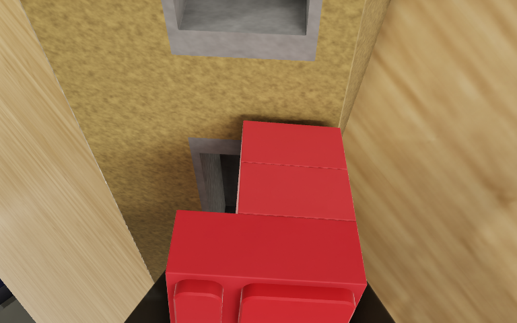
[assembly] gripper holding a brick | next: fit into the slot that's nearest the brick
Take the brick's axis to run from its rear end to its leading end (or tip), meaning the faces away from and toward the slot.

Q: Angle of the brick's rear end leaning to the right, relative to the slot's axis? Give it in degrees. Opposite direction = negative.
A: 3

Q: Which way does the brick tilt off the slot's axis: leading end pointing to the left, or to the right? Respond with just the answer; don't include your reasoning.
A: left

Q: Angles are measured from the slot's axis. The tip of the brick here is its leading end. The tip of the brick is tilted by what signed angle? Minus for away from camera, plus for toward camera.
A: -9°

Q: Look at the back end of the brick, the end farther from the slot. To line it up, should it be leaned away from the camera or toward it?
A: Away

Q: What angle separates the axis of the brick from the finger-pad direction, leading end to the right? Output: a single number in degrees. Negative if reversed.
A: -1

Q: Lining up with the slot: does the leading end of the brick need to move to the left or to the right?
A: left

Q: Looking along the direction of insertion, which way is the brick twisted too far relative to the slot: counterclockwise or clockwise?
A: clockwise

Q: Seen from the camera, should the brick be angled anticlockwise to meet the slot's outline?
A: Yes

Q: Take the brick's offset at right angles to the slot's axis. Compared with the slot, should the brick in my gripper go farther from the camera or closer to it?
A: It should go farther from the camera.

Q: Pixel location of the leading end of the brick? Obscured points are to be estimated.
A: (275, 216)

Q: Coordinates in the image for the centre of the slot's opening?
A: (248, 220)

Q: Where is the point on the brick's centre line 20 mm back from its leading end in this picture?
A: (277, 309)

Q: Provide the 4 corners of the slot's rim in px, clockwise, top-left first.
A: (199, 152), (293, 158), (282, 267), (218, 262)

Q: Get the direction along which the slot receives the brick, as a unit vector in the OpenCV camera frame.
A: [0.07, -0.80, 0.59]

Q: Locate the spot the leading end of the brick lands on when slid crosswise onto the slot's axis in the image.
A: (246, 246)

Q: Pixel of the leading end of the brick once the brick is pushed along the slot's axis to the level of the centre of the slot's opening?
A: (277, 187)
